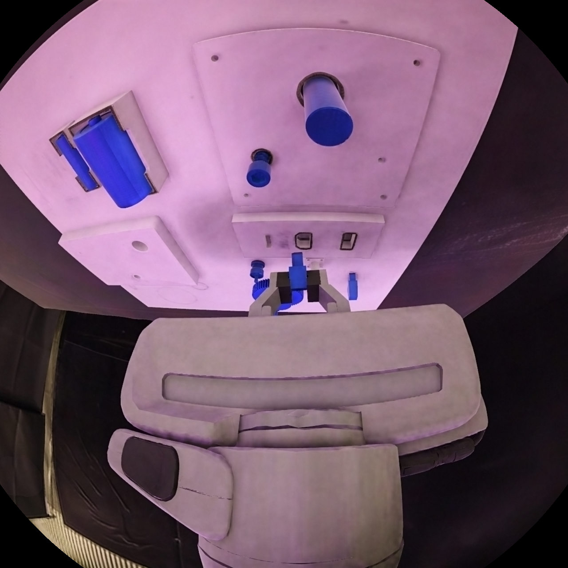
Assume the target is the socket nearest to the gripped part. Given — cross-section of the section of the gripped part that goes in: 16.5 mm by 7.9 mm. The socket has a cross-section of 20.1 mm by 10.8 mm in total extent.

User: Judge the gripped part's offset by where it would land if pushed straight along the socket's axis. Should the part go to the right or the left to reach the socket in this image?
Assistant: The right
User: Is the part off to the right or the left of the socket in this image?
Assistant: The left
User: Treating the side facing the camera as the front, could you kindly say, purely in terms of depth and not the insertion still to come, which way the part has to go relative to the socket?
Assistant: Toward the back
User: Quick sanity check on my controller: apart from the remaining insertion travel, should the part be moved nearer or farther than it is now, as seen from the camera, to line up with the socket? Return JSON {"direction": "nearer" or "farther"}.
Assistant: {"direction": "farther"}
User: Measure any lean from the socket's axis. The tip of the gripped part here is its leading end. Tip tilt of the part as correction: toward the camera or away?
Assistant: As correction, the tip should be tilted 20° away from the camera.
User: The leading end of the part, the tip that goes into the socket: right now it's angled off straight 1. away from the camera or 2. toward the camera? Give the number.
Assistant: 2
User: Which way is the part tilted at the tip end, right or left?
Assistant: Left
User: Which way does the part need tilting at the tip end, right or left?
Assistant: Right
